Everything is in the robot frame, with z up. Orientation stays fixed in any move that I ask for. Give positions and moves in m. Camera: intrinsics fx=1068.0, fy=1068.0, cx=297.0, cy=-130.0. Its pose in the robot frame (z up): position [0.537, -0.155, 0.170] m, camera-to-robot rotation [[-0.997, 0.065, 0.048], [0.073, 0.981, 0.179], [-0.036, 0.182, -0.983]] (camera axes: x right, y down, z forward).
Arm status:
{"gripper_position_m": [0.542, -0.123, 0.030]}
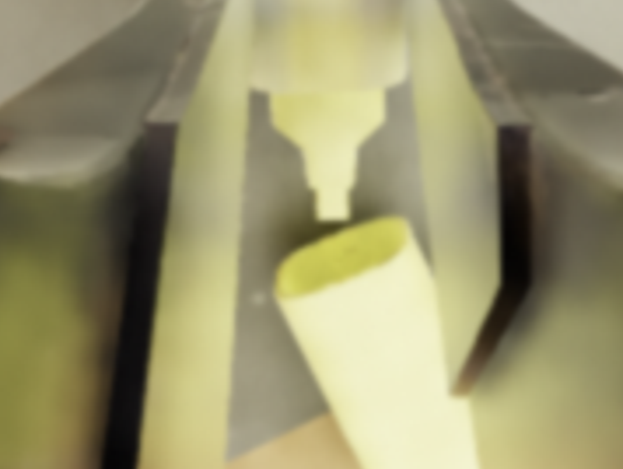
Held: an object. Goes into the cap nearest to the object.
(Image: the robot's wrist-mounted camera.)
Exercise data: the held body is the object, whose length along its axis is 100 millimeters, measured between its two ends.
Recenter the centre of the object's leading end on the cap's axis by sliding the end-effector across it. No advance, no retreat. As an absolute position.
[0.546, -0.122, 0.020]
